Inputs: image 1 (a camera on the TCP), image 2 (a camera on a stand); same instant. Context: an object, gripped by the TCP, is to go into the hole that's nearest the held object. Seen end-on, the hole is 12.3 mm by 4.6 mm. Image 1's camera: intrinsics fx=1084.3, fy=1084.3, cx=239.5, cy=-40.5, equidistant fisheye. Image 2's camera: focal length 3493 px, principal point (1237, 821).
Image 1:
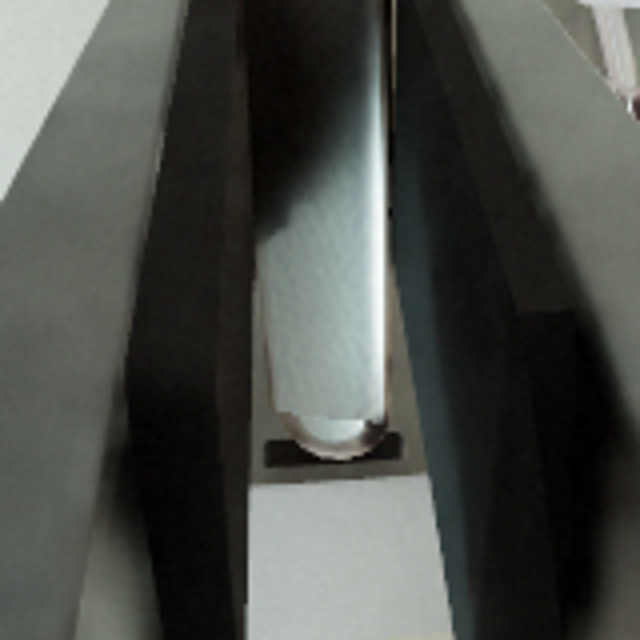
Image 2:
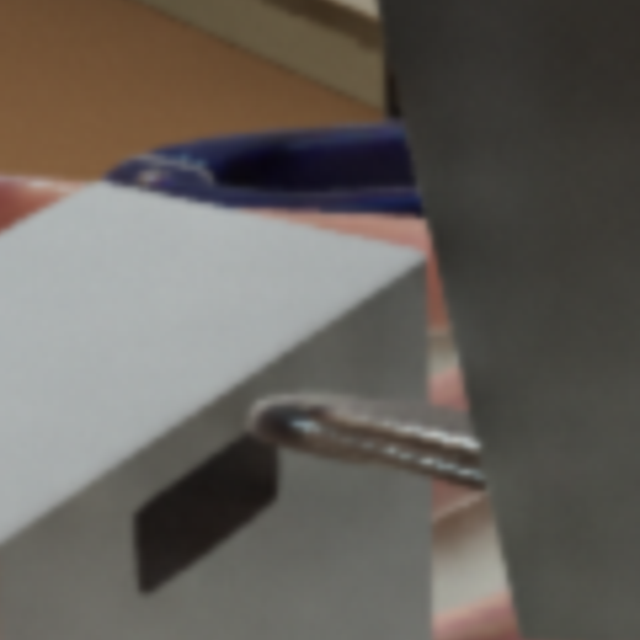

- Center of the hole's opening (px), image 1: (334, 449)
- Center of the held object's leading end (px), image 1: (334, 457)
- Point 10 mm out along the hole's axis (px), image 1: (330, 350)
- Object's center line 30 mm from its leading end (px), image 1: (313, 103)
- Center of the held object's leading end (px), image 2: (263, 406)
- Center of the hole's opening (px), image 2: (209, 505)
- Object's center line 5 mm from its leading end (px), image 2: (365, 429)
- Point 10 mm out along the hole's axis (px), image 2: (410, 551)
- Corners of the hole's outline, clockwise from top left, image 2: (132, 511), (277, 410), (280, 499), (138, 604)
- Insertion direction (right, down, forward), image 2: [-0.95, -0.23, 0.19]
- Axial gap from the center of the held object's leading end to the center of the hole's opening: 2.8 mm
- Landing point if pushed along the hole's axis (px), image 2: (207, 393)
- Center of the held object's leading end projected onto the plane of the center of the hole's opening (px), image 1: (335, 484)
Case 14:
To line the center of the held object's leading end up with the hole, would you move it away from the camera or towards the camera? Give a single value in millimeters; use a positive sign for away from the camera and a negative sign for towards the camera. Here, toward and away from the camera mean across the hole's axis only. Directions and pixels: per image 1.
+5.4
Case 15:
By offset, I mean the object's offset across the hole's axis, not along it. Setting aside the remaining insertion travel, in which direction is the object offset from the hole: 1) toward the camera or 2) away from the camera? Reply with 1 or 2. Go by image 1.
1
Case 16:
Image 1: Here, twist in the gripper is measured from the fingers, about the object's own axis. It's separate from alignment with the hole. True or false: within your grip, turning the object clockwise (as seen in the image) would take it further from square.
True
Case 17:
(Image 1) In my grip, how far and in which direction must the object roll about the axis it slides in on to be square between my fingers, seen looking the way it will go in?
18° counterclockwise
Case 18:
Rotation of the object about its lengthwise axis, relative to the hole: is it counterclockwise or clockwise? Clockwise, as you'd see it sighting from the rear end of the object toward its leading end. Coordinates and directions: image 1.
Clockwise
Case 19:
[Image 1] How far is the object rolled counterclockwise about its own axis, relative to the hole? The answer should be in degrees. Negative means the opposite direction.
-19
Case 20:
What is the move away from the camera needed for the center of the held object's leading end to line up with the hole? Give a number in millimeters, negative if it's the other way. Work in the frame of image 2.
+2.3
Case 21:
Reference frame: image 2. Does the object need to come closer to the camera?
No.
